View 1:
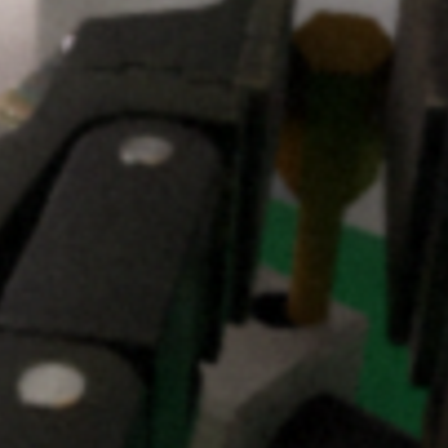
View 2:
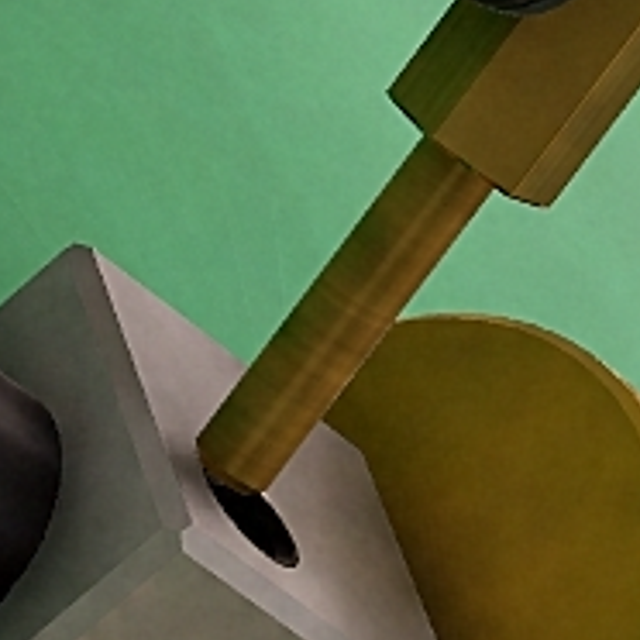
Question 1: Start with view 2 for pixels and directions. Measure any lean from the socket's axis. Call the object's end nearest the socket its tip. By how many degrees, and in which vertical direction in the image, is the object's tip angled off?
12° down
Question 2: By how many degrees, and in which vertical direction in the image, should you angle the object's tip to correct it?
12° up
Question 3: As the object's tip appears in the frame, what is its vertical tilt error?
Tip tilted down
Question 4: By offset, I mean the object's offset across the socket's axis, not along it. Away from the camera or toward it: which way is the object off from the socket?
toward
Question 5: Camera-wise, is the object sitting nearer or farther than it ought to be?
nearer
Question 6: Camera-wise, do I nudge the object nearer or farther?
farther
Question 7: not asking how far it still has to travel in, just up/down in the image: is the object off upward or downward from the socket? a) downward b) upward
b
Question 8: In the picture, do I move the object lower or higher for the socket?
Move it lower in the picture.
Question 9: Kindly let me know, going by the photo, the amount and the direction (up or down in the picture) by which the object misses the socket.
Up, 2.7 mm
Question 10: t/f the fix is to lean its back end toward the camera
true
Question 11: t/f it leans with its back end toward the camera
false
